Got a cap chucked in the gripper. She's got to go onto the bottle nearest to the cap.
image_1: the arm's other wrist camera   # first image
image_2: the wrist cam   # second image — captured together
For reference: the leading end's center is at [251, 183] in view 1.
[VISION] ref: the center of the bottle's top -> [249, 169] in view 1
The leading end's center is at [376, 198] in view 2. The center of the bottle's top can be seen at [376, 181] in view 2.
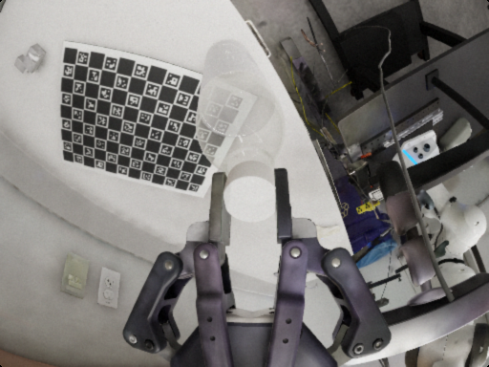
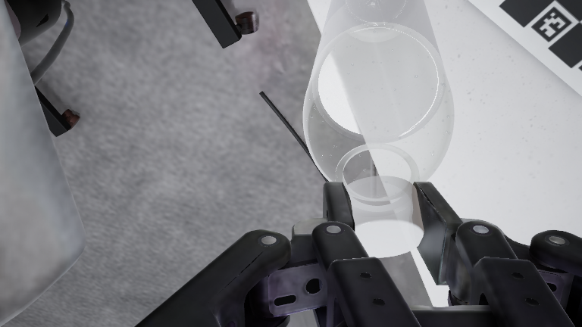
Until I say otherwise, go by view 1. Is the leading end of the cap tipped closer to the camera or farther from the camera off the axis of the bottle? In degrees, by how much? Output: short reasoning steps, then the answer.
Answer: Leading end at [251, 183]
10 mm back along its center line: [251, 193]
If it were straight, that would be at [254, 197]
The difference has a component of 3.6 px closer to the camera
At about 1.11 px/mm, that's 3.6 / 1.11 = 3.2 mm
Its tail end leans asin(3.2 / 10) = 19° that way, so its leading end points farther from the camera
=> Farther, 19 deg

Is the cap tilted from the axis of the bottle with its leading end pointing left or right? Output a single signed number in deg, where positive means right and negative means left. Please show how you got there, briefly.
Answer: Leading end at [251, 183]
10 mm back along its center line: [251, 193]
If it were straight, that would be at [254, 197]
The difference has a component of 2.4 px left
At about 1.82 px/mm, that's 2.4 / 1.82 = 1.3 mm
Its tail end leans asin(1.3 / 10) = 7° that way, so its leading end points right
=> 7
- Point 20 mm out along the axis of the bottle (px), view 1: [253, 194]
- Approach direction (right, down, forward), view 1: [-0.12, -0.74, 0.66]
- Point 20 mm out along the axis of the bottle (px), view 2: [376, 214]
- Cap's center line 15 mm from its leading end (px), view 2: [381, 233]
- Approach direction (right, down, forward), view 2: [0.15, -0.57, 0.81]
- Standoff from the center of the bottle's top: 11.2 mm
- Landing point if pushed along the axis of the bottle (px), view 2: [376, 180]
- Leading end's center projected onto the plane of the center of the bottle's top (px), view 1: [249, 170]

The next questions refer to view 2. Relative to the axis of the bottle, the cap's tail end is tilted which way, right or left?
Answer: Right

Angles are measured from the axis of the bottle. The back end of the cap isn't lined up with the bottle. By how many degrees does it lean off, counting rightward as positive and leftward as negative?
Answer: +6°
